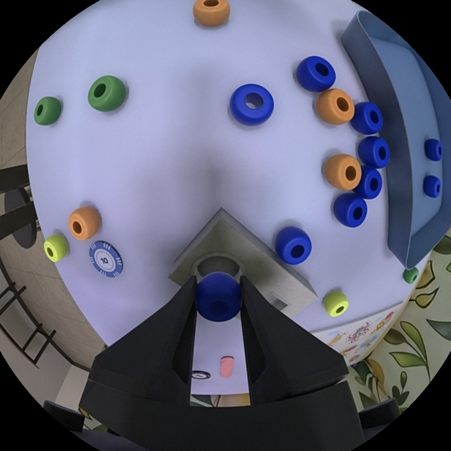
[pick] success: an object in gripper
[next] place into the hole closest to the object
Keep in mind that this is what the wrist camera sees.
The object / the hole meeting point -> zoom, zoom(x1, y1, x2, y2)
zoom(160, 240, 260, 340)
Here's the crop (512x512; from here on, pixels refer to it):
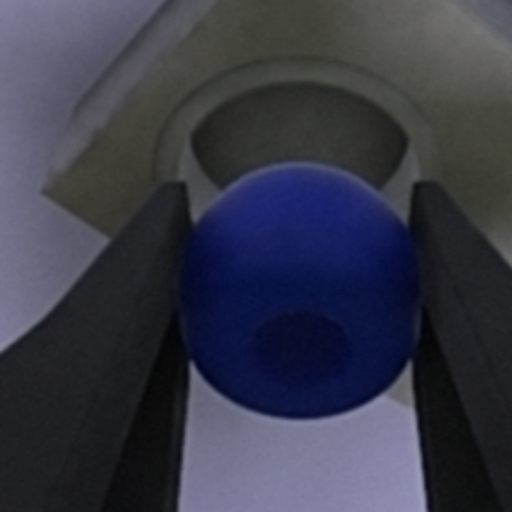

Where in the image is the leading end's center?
(300, 240)

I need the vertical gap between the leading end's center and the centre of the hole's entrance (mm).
12

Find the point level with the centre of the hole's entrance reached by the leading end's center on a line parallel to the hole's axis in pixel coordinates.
(300, 182)

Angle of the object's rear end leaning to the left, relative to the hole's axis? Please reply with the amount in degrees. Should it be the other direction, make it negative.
-0.3

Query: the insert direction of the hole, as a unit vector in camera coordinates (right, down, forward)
[-0.03, -0.36, 0.93]

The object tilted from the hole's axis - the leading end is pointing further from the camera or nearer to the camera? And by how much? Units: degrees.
5.9° further

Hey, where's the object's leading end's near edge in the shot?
(300, 156)

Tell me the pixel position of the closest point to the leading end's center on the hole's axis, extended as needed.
(298, 241)

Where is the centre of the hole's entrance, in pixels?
(298, 183)

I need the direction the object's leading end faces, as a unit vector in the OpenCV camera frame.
[-0.04, -0.26, 0.97]

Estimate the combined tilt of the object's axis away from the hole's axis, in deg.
6.0

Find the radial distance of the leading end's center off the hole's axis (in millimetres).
0
